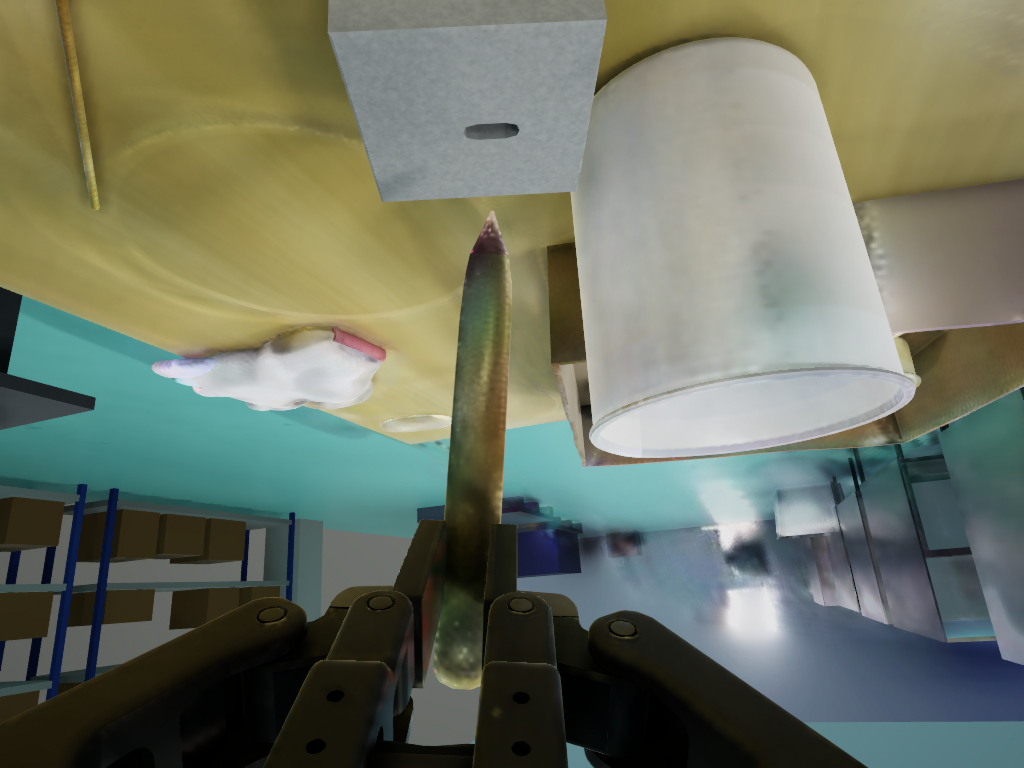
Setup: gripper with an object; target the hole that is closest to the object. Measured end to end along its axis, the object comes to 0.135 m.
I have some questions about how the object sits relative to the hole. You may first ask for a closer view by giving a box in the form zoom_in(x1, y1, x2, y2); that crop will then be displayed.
zoom_in(300, 20, 650, 370)
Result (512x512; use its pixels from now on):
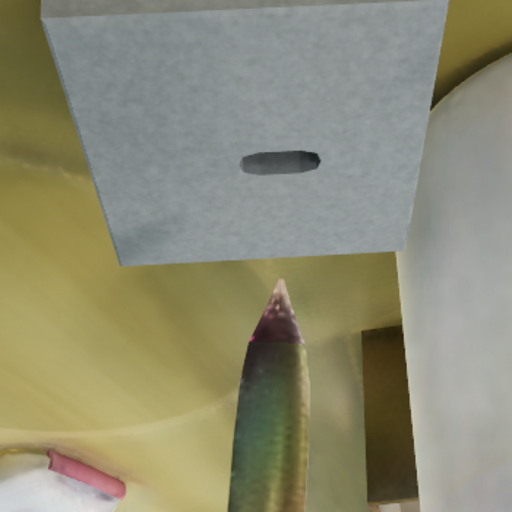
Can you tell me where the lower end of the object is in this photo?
(281, 278)
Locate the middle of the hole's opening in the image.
(280, 163)
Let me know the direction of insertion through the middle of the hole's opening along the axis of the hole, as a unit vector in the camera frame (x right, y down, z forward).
[-0.07, -0.95, 0.31]
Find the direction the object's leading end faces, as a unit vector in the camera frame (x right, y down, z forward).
[0.05, -0.96, 0.26]
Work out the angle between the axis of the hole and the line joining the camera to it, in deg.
50 deg
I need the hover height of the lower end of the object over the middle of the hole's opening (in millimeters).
30 mm
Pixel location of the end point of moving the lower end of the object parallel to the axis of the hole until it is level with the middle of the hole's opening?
(273, 163)
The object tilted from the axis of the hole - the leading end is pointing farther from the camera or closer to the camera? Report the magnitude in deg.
Closer, 3 deg
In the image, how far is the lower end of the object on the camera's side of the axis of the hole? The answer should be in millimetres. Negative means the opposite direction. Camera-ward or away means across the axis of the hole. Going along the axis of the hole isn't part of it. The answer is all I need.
0
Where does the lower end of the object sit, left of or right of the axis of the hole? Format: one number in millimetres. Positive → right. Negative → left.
-1
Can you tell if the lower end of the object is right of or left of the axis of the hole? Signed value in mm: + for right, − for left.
-1
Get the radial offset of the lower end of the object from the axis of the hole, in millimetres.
2 mm
